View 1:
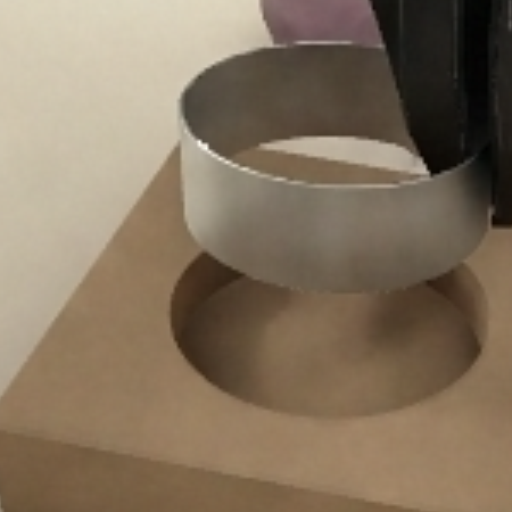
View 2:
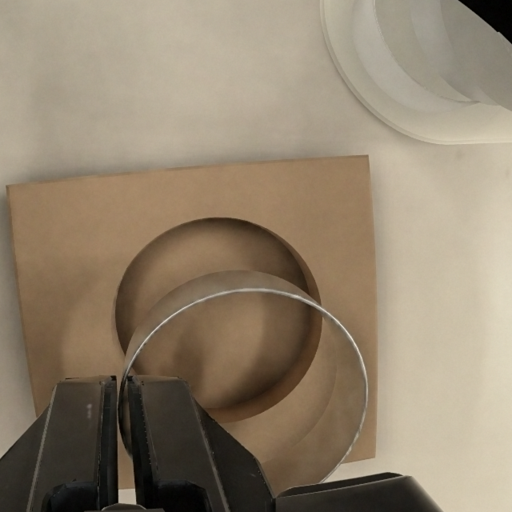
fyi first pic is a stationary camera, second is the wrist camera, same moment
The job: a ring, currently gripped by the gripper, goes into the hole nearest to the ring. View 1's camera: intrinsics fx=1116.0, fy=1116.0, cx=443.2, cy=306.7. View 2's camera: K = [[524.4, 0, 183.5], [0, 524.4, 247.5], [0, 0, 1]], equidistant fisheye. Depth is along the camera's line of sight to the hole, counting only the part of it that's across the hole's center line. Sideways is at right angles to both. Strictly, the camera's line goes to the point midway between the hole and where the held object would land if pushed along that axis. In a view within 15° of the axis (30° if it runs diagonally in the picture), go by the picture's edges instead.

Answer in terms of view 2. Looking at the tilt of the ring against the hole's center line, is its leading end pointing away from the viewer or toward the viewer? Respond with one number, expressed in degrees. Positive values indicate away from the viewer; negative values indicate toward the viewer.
-3
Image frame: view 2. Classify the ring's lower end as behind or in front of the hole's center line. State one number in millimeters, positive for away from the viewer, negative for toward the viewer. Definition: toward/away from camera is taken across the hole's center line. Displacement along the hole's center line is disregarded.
9
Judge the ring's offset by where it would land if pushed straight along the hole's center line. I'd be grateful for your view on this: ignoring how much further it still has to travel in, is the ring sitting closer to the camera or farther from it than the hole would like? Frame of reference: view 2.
farther
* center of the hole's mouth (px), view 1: [332, 304]
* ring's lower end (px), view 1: [338, 206]
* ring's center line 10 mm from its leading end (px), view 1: [340, 150]
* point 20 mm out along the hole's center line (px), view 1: [335, 200]
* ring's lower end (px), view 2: [234, 378]
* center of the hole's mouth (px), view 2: [218, 325]
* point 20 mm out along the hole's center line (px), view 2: [228, 348]
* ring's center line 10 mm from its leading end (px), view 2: [241, 397]
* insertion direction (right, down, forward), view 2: [-0.03, -0.08, 1.00]
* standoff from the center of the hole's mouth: 13 mm
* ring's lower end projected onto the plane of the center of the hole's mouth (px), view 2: [227, 360]
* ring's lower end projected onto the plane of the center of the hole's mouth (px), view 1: [336, 269]
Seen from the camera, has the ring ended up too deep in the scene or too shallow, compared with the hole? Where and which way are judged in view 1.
Too deep
